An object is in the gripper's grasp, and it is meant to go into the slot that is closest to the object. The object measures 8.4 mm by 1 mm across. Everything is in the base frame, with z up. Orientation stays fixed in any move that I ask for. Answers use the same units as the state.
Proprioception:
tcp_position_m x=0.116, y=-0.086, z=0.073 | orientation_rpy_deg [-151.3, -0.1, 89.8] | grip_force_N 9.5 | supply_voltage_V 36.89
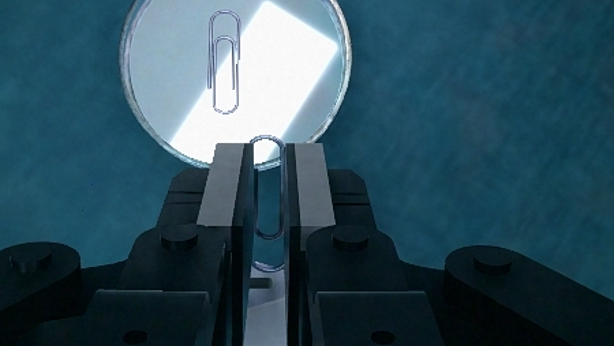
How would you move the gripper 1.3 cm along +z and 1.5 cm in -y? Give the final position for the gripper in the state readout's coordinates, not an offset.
x=0.116, y=-0.101, z=0.086
